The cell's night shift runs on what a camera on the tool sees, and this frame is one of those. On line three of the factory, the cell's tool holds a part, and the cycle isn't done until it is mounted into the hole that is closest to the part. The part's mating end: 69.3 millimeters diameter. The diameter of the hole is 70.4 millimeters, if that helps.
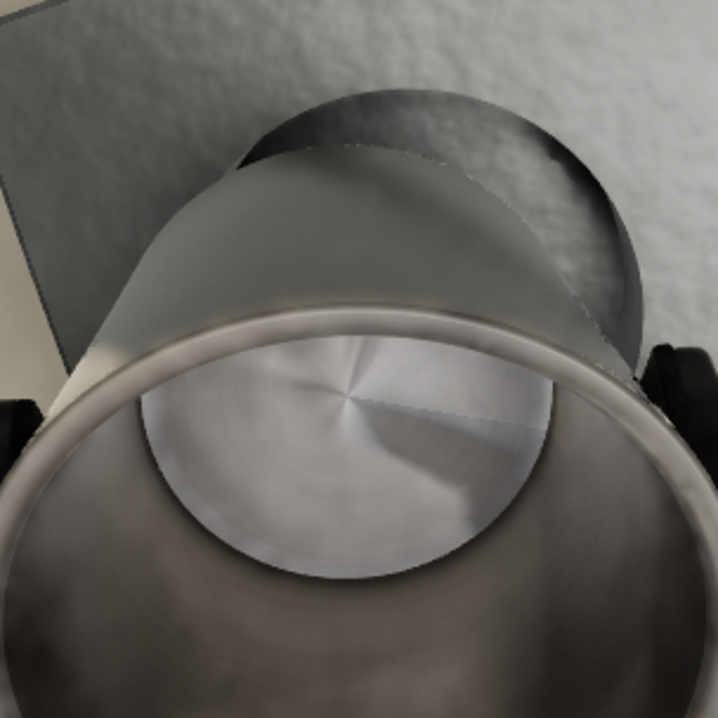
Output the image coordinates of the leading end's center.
(346, 377)

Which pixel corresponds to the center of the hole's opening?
(407, 324)

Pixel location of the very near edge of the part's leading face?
(392, 149)

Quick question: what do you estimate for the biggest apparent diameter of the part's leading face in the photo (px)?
467 px

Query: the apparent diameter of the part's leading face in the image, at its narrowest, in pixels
433 px

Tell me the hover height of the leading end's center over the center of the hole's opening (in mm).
4.6 mm

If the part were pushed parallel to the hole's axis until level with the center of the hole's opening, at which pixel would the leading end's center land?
(349, 367)

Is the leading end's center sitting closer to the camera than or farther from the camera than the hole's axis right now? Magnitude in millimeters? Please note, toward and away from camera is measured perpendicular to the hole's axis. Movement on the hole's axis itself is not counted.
Farther, 8.5 mm

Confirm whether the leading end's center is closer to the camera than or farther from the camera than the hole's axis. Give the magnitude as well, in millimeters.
Farther, 8.5 mm

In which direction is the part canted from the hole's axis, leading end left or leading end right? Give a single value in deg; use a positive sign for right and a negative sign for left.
-6

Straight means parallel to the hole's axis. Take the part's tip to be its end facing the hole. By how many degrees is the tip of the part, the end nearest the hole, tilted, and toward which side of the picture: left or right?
6° to the left

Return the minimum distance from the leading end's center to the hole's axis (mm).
11.2 mm
